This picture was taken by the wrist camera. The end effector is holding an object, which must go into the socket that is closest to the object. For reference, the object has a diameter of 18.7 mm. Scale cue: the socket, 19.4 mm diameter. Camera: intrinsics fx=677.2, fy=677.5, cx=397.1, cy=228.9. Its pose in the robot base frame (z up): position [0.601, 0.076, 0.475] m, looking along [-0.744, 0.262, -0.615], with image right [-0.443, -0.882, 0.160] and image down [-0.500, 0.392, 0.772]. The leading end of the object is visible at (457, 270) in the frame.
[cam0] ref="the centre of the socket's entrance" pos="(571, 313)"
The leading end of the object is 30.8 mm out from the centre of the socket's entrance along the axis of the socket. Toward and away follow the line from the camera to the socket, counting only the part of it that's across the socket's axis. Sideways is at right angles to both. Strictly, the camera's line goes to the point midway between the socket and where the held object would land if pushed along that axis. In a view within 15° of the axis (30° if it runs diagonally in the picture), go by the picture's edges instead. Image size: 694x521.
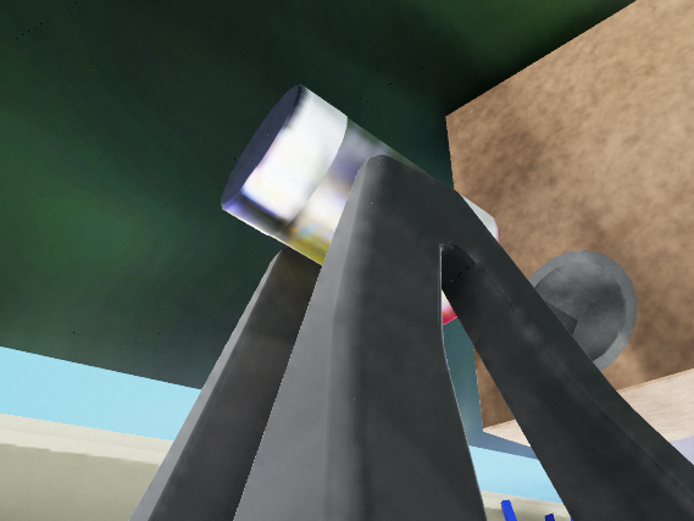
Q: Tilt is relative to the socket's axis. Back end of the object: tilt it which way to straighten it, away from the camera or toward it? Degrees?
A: Toward the camera, 19°
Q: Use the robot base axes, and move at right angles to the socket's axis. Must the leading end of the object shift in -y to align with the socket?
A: yes
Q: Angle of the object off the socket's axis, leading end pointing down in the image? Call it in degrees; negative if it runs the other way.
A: 2
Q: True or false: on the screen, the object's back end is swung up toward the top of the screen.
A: True
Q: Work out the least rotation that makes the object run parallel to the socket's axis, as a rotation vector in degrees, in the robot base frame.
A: [4, -16, -9]
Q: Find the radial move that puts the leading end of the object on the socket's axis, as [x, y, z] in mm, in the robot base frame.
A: [0.7, -2.4, -2.1]
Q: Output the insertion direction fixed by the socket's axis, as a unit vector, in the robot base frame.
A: [-0.97, -0.26, 0.00]
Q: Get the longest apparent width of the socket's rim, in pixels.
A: 111 px
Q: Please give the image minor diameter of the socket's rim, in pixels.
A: 95 px
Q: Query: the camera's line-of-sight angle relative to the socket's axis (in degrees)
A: 34°
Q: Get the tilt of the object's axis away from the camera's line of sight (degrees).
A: 62°
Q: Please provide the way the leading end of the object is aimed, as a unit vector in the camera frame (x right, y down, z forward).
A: [0.78, 0.50, 0.37]
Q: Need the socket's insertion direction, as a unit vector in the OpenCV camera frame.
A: [0.66, 0.38, 0.65]
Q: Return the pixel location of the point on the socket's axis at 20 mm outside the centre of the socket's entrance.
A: (508, 275)
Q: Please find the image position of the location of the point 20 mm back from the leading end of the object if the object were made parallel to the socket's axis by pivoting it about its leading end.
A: (362, 216)
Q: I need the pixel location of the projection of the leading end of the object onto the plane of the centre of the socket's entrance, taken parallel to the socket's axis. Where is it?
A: (562, 330)
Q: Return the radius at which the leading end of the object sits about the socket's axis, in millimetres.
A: 3.3 mm
